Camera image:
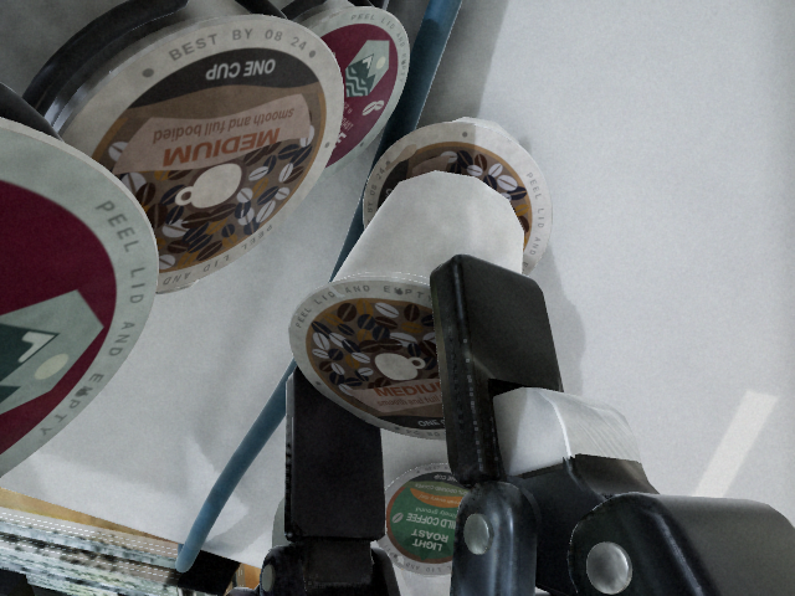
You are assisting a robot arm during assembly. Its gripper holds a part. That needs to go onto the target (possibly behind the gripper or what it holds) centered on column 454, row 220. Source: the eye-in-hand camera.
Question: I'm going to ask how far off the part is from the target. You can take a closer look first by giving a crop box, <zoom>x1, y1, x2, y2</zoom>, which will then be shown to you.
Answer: <zoom>240, 30, 640, 430</zoom>
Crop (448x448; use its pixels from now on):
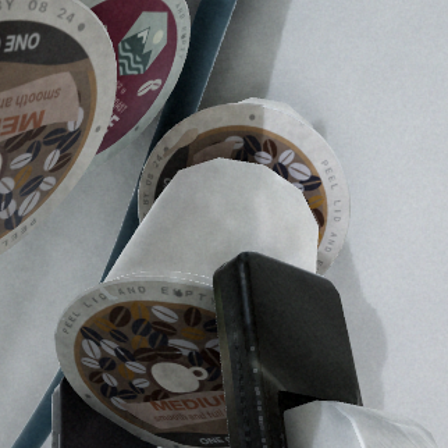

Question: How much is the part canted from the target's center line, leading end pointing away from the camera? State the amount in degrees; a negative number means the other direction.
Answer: -19

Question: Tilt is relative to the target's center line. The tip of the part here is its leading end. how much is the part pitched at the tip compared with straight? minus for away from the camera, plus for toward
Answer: +19°

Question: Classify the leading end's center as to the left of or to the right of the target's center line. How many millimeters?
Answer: 0.1 mm left

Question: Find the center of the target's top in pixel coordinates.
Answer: (240, 213)

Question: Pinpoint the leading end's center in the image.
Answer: (235, 226)

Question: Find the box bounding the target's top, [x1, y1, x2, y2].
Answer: [137, 105, 349, 307]

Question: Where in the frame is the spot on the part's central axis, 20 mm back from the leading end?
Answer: (215, 287)

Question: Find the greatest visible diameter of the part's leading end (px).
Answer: 163

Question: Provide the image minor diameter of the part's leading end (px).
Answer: 124

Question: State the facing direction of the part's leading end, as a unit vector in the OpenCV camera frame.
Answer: [0.26, -0.70, 0.67]

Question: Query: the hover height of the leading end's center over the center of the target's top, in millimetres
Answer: 8.5

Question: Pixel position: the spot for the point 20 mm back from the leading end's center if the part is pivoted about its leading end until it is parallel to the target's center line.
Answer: (223, 261)

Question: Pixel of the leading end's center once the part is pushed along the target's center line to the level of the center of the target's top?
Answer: (239, 213)
